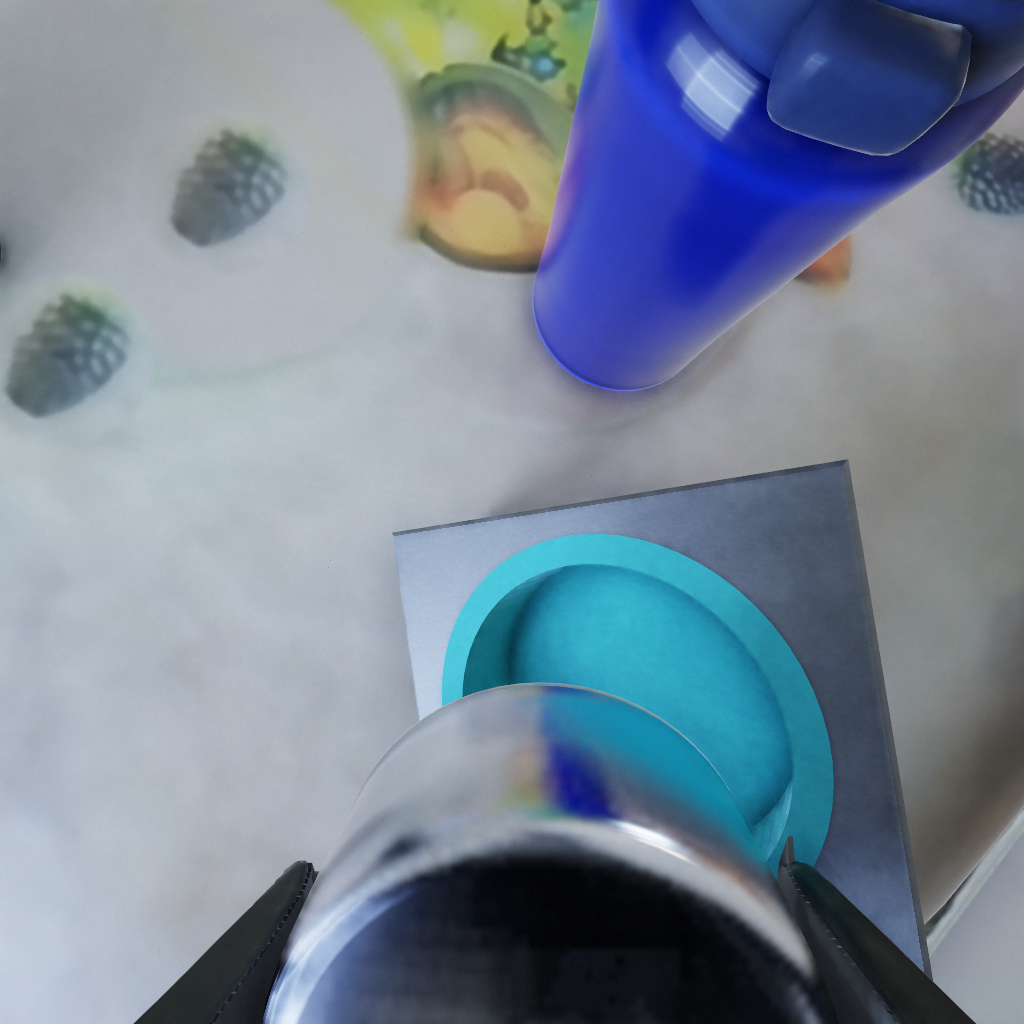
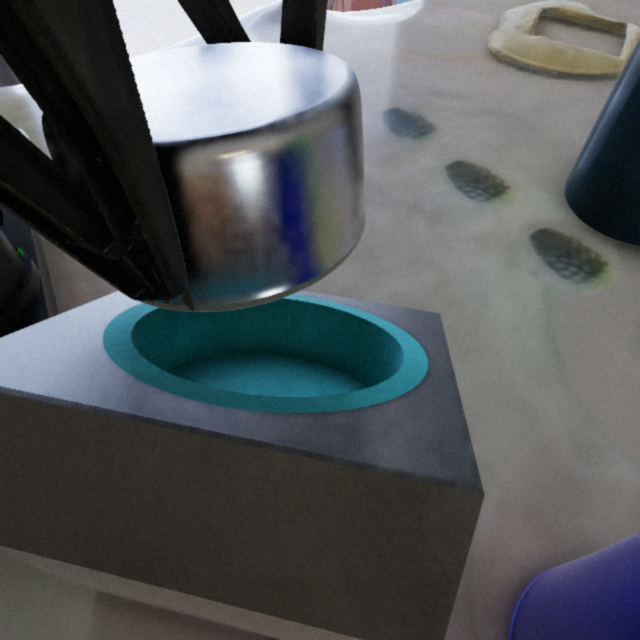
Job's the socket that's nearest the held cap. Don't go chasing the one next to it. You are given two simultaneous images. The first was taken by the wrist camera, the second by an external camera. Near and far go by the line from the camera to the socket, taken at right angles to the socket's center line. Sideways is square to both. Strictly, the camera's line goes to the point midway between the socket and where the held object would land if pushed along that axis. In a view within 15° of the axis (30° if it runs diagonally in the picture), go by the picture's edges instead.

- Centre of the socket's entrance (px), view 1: (602, 734)
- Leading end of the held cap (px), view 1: (544, 875)
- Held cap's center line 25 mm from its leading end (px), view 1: (544, 1014)
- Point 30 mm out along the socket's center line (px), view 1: (536, 804)
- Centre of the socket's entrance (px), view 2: (272, 333)
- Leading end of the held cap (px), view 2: (234, 227)
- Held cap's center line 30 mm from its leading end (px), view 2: (209, 112)
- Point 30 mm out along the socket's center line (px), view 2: (283, 225)
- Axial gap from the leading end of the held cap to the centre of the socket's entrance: 27.3 mm
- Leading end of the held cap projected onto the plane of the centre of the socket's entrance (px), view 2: (227, 322)
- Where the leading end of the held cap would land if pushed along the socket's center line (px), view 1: (602, 798)
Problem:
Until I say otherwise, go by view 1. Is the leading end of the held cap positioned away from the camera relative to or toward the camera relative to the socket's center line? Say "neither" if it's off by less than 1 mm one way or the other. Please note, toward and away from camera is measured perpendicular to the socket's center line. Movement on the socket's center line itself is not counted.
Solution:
Away
